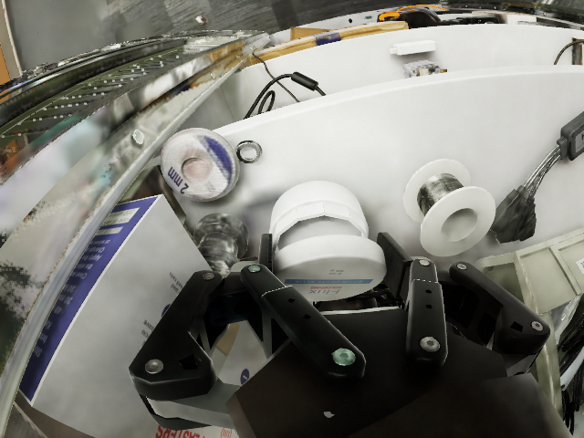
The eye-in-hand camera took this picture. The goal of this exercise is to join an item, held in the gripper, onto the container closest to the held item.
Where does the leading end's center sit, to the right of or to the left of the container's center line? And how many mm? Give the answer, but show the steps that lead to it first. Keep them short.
Leading end at [327, 262], container at [321, 251]
Gap along the axis ≈ 9.0 mm
Pushed straight on, it lands at [325, 251]
Its miss has a component of 4.6 px to the right
Scale that way ≈ 1.71 px/mm
Offset = 4.6 / 1.71 = 2.7 mm
Answer: right, 2.7 mm
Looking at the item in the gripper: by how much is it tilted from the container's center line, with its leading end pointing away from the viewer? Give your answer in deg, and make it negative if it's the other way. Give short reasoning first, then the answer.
Leading end at [327, 262]
10 mm back along its center line: [328, 279]
If it were straight, that would be at [329, 276]
The difference has a component of 3.2 px away from the viewer
At about 1.14 px/mm, that's 3.2 / 1.14 = 2.8 mm
Its back end leans asin(2.8 / 10) = 16° that way, so its leading end points toward the viewer
Answer: -16
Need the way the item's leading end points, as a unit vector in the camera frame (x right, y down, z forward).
[-0.04, -0.82, 0.57]
